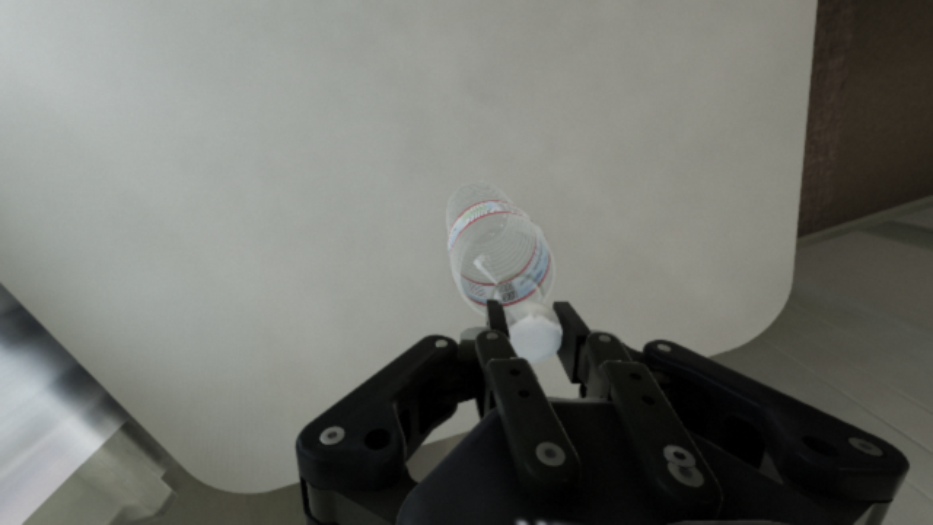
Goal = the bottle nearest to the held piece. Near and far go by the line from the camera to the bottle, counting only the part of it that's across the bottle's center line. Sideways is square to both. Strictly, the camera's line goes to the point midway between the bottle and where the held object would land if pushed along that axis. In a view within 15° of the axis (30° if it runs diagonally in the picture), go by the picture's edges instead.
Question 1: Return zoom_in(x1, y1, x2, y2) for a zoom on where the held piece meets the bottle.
zoom_in(460, 250, 610, 400)
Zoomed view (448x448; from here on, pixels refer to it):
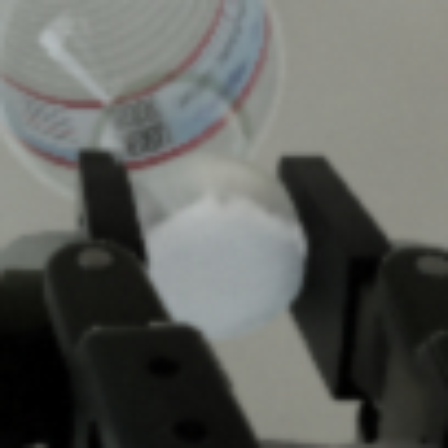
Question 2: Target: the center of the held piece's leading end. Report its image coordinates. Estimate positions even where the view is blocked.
[203, 227]
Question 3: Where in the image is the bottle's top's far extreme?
[210, 231]
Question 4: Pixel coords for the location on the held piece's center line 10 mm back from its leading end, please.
[214, 265]
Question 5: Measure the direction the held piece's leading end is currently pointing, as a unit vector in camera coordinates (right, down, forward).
[0.00, -0.40, 0.92]
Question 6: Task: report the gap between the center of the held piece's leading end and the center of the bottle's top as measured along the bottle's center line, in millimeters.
2.9
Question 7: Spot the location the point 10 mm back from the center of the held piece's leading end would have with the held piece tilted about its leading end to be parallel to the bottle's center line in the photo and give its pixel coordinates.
[220, 264]
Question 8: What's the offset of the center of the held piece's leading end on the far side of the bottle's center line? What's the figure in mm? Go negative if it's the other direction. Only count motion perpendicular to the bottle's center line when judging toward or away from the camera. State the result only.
8.0
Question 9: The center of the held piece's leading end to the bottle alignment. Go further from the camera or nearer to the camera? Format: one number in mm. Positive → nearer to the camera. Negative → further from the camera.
8.0
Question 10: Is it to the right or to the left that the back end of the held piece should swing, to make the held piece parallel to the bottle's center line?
Right
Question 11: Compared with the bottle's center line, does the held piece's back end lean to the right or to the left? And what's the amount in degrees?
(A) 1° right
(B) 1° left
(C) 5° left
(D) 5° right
C
